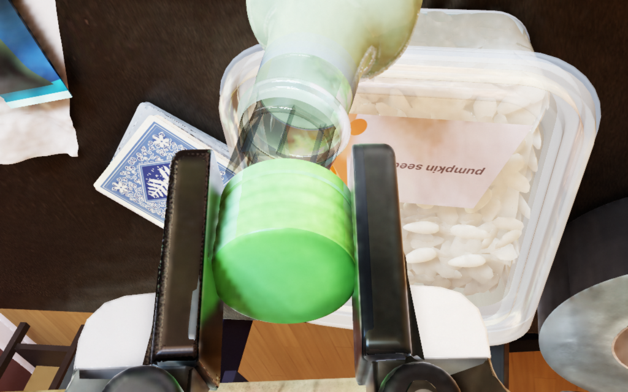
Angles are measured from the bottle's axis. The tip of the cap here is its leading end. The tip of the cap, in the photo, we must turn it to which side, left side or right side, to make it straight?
right
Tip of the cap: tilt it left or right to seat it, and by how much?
Right by 9.2°
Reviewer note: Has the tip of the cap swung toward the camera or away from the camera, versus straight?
The tip has swung 9.6° away from the camera.
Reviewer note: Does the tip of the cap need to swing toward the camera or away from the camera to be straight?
The tip needs to swing 9.6° toward the camera.
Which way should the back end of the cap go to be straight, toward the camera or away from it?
Away from the camera, by 9.6°.
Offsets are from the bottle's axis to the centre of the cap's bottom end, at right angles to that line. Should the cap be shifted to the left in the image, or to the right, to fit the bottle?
It should be shifted to the left.
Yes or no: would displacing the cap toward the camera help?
No
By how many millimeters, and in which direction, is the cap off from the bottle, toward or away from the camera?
3.9 mm toward the camera
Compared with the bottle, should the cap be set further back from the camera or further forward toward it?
Further back
